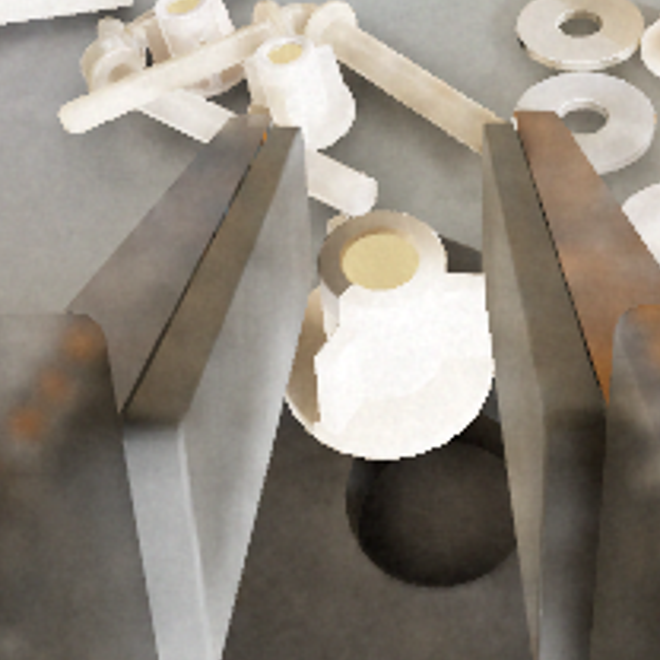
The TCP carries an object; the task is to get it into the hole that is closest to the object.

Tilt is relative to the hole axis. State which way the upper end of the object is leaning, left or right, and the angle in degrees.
Right, 6 degrees

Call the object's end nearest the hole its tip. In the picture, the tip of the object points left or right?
left

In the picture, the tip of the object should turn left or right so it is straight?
right

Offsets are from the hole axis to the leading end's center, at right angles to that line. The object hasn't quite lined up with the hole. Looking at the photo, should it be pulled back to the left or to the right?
It should be pulled back to the right.

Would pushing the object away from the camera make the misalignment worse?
Yes
